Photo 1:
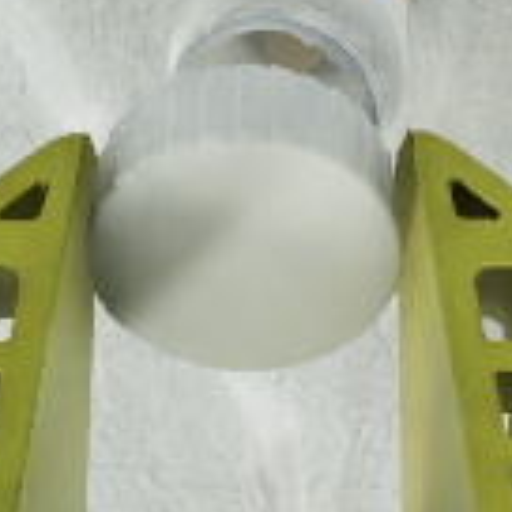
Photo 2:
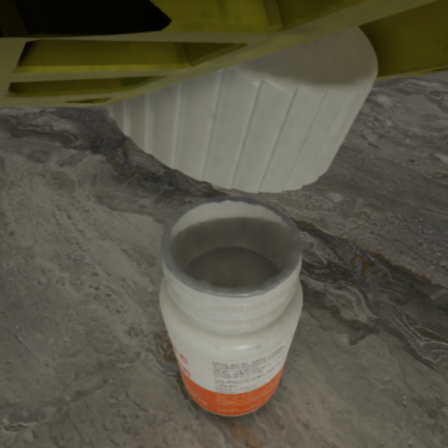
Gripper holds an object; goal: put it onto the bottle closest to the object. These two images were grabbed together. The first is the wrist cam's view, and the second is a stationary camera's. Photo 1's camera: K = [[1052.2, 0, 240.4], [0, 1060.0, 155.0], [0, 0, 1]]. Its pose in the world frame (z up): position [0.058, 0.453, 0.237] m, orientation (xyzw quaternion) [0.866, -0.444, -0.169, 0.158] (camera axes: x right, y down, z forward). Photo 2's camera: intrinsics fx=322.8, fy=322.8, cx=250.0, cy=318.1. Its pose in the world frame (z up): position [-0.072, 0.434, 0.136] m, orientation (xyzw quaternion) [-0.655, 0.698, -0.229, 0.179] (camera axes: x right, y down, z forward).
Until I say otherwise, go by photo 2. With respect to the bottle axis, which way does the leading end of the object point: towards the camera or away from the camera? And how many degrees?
4.6° away
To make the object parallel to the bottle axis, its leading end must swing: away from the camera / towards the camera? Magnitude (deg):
4.6° towards
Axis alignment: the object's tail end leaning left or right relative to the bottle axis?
Right
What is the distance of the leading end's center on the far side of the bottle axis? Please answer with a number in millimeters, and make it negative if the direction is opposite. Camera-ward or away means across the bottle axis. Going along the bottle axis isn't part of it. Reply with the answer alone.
+1.7
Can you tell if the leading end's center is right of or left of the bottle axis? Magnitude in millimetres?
0.9 mm left
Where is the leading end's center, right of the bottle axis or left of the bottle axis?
Left
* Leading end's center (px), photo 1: (245, 191)
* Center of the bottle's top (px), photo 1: (269, 121)
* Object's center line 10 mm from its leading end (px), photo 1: (244, 239)
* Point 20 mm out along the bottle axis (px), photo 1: (251, 175)
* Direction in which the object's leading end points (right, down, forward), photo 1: [0.01, -0.60, 0.80]
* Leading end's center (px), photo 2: (227, 110)
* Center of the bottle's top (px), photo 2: (232, 239)
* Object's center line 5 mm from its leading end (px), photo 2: (234, 80)
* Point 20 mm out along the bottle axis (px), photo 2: (232, 162)
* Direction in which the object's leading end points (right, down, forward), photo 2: [-0.28, 0.47, 0.83]
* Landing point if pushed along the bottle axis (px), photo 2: (228, 234)
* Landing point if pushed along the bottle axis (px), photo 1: (271, 111)
